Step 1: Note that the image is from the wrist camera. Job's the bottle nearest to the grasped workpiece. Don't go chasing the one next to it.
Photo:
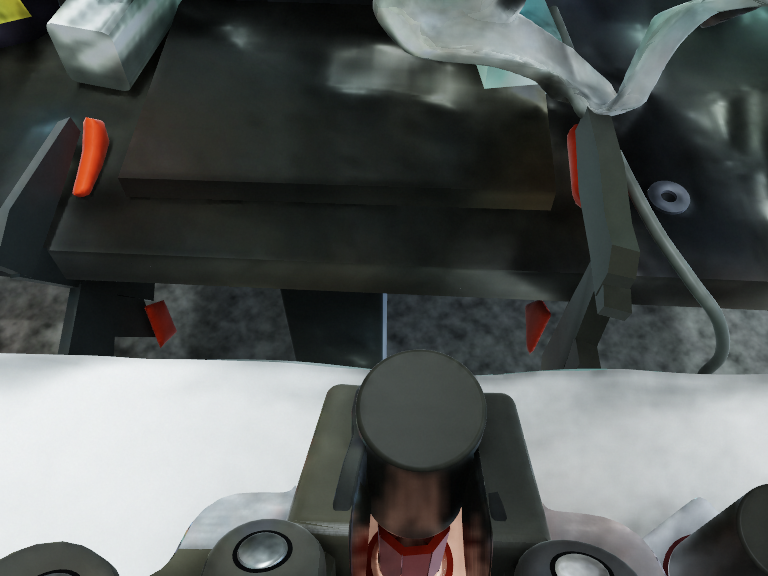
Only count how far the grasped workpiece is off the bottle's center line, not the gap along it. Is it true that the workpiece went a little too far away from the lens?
Yes
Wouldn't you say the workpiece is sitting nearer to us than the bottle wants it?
No
